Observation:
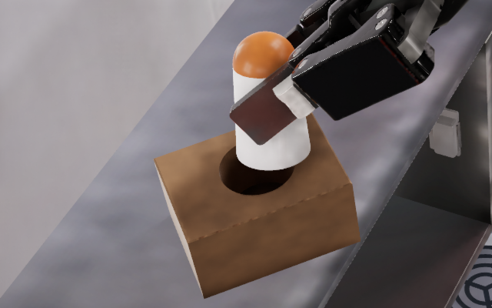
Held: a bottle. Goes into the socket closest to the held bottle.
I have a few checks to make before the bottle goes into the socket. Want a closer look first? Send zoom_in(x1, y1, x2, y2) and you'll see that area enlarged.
zoom_in(150, 0, 410, 260)
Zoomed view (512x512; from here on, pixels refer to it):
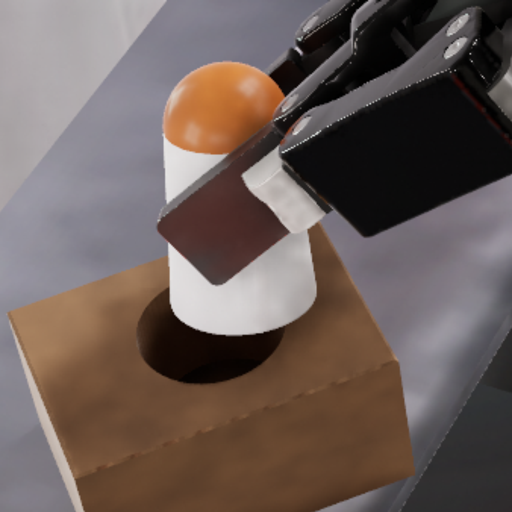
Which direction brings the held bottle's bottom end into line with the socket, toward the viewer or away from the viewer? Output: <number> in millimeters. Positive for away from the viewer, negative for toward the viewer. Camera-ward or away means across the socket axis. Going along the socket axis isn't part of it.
-2.3
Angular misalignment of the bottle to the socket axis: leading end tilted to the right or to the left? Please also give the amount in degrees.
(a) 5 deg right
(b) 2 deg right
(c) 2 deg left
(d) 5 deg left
d
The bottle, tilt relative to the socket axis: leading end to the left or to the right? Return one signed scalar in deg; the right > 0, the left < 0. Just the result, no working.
-5
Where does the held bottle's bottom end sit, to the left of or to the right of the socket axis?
right
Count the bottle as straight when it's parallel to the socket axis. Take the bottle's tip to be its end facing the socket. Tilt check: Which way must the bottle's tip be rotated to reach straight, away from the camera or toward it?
The tip must be rotated 15° away from the camera.
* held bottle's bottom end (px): x=243, y=298
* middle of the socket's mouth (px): x=210, y=327
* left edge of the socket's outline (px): x=136, y=343
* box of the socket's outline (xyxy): [136, 272, 285, 384]
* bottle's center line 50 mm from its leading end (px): x=225, y=109
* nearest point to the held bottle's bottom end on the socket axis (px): x=207, y=313
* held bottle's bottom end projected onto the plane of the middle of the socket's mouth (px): x=246, y=312
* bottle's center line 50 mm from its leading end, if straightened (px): x=211, y=143
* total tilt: 16 deg
